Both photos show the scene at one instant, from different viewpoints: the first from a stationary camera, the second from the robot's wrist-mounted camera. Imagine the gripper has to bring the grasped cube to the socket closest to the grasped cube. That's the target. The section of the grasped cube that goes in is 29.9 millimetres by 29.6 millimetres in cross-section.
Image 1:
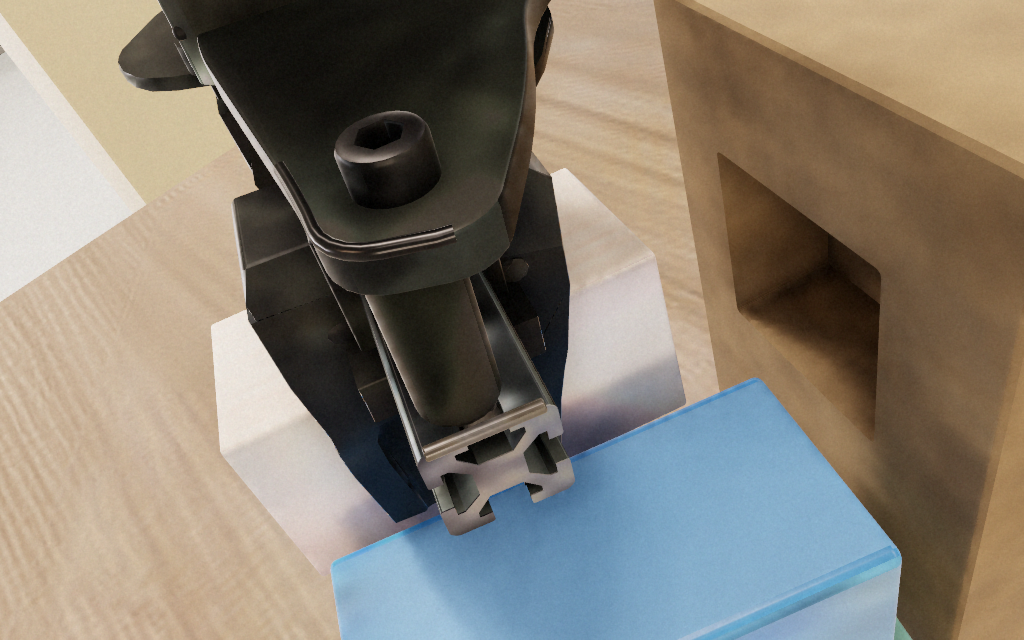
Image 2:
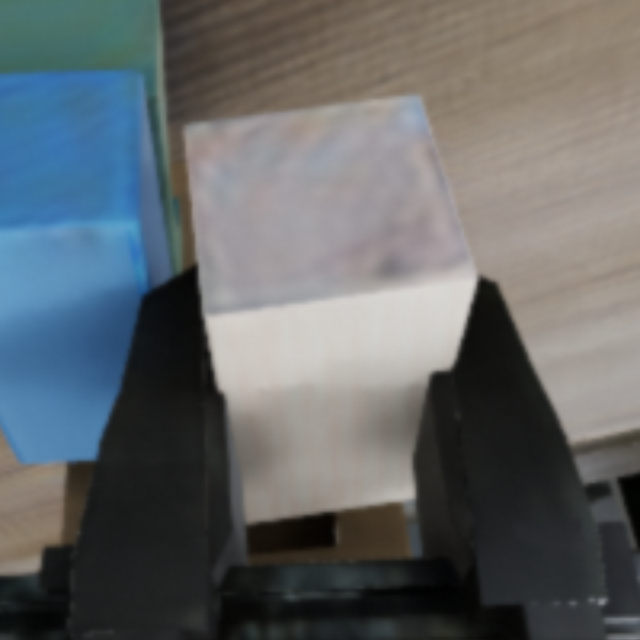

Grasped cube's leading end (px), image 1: (625, 283)
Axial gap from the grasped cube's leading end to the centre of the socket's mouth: 19.1 mm
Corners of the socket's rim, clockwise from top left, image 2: (157, 407), (321, 390), (340, 546), (157, 565)

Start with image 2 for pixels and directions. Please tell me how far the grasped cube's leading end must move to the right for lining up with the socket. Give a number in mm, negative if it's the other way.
-14.7
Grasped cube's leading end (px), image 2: (318, 433)
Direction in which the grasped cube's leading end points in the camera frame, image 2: [0.04, 0.51, 0.86]
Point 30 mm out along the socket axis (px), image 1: (611, 390)
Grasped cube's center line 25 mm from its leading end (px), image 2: (314, 358)
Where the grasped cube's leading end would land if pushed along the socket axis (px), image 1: (733, 228)
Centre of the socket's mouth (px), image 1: (794, 295)
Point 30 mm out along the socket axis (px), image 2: (224, 395)
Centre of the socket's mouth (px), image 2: (243, 473)

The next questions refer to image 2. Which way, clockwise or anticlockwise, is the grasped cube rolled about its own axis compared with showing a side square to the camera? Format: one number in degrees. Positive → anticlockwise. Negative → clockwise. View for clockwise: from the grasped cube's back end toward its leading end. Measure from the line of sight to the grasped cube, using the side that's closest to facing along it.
6
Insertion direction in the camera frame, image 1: [0.89, -0.45, 0.08]

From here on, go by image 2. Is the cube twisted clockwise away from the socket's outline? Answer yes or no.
No

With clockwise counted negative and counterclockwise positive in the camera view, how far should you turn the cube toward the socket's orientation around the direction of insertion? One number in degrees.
-3°

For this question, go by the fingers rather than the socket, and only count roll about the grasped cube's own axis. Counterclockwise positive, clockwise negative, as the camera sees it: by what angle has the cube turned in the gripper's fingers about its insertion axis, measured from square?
6°

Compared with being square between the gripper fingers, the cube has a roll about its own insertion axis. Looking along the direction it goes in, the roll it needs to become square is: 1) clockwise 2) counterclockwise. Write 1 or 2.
1

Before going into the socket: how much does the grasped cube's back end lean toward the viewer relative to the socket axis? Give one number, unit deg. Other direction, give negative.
1
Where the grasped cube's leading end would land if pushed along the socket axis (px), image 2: (321, 479)

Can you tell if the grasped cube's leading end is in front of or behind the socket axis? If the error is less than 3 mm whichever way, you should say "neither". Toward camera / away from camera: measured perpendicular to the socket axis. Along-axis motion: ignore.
In front

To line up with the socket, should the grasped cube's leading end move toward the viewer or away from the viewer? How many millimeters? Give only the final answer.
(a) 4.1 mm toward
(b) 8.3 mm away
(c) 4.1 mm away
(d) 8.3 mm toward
c
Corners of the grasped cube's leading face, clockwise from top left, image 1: (565, 165), (656, 252), (688, 405), (604, 305)
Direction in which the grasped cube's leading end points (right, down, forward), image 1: [0.90, -0.43, 0.10]
